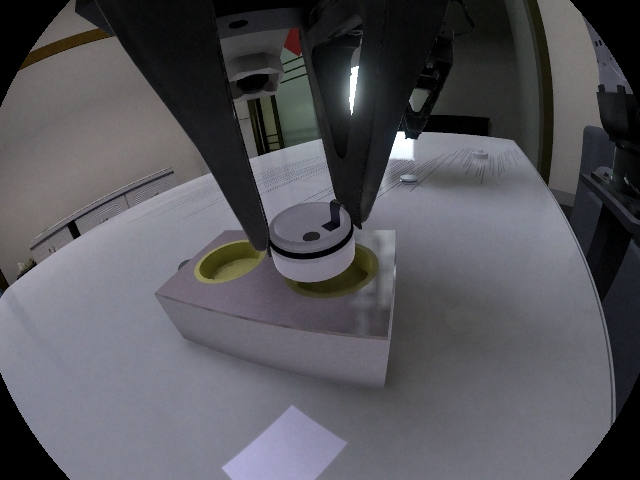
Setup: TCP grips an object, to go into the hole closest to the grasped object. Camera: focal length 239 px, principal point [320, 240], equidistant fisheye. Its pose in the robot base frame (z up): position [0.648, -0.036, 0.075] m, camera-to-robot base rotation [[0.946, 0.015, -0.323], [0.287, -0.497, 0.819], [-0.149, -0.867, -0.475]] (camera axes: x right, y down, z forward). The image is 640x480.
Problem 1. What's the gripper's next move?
Tilt the object's top 8° away from the camera, pivoting on its lower end. Move the object 5 mm right and 1 mm toward the camera. Then guide it straight in.
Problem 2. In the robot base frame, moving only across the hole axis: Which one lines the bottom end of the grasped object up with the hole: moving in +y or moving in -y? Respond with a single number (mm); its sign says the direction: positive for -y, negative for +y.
-1
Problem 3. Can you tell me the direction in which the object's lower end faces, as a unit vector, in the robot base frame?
[-0.07, 0.12, -0.99]
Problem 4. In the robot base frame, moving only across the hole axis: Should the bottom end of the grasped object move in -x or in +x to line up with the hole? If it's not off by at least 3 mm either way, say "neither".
+x
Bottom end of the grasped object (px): [314, 253]
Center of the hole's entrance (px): [330, 265]
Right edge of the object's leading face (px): [353, 247]
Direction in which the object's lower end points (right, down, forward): [0.11, 0.80, 0.59]
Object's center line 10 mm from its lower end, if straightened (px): [309, 226]
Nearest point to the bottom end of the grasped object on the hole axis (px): [328, 252]
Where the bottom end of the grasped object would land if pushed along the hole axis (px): [316, 265]
